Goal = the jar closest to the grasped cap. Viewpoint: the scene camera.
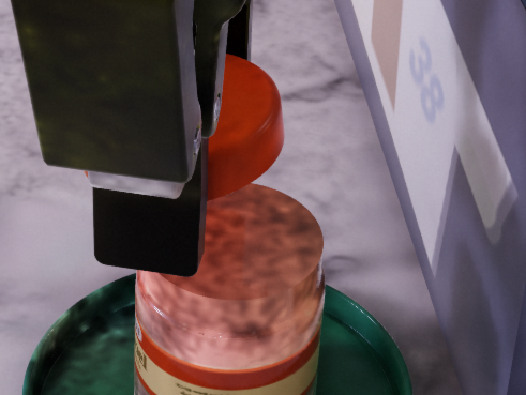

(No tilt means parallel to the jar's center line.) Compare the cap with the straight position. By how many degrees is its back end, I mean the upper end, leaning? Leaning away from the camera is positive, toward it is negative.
+2°
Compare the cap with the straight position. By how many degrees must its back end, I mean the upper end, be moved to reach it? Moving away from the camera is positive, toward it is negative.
-2°
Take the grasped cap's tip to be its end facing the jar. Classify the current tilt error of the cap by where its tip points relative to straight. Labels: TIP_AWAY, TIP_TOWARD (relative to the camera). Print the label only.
TIP_TOWARD
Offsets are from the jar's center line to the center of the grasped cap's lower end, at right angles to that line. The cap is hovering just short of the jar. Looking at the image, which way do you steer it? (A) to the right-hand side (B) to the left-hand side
A
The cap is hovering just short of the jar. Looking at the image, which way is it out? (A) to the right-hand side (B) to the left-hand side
B
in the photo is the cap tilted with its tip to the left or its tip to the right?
right
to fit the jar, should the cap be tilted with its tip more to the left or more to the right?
left
